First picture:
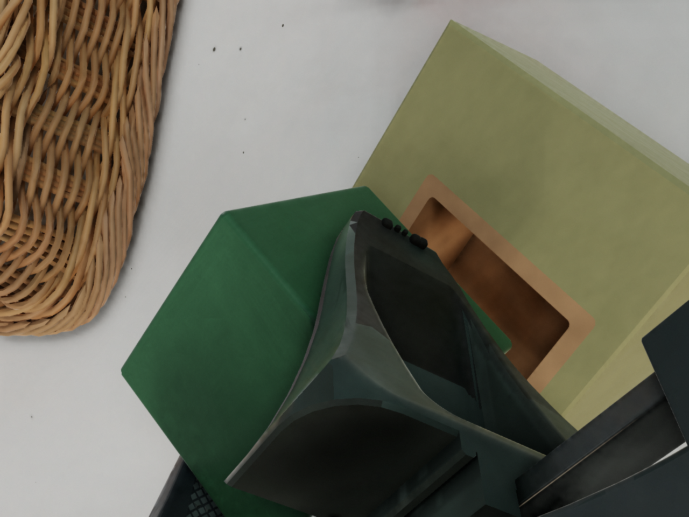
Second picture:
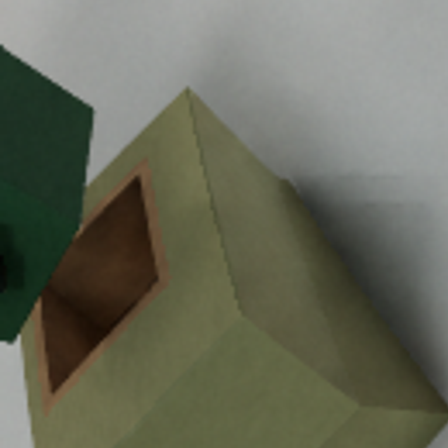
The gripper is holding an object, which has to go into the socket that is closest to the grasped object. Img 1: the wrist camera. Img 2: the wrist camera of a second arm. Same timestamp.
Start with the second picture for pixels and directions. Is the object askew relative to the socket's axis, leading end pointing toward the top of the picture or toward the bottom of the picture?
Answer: up
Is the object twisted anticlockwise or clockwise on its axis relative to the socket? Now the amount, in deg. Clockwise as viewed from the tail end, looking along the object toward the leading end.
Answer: clockwise, 10°
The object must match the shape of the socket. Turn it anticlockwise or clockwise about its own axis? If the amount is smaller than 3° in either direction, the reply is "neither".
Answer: anticlockwise
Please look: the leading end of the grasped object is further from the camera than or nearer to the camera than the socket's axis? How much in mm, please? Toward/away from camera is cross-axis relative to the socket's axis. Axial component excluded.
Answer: 0 mm
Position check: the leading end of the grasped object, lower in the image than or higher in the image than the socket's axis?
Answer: higher
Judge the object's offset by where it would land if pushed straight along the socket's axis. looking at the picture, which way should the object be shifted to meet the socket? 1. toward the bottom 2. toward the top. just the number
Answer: 1
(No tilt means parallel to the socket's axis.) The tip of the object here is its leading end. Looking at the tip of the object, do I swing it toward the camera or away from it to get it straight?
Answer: Away
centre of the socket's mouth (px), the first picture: (440,332)
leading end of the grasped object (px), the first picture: (377,328)
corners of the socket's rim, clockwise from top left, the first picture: (431,194), (571,323), (449,476), (339,338)
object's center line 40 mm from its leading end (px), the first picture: (270,381)
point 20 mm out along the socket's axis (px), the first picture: (390,334)
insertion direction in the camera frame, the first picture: [0.68, 0.04, 0.73]
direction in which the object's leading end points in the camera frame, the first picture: [0.56, -0.18, 0.81]
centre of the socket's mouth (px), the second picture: (93,280)
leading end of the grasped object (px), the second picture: (52,225)
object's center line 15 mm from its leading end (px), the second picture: (8,199)
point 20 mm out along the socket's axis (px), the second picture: (45,238)
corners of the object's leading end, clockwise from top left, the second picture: (97,108), (82,227), (12,348), (26,224)
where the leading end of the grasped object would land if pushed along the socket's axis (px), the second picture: (101,268)
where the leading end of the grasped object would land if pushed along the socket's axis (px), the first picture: (428,326)
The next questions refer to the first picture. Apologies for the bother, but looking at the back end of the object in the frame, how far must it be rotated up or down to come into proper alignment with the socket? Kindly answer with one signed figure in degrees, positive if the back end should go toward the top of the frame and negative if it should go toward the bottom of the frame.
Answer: +14°
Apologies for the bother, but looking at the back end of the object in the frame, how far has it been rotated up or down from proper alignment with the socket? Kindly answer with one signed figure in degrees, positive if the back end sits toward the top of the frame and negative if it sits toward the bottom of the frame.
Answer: -14°
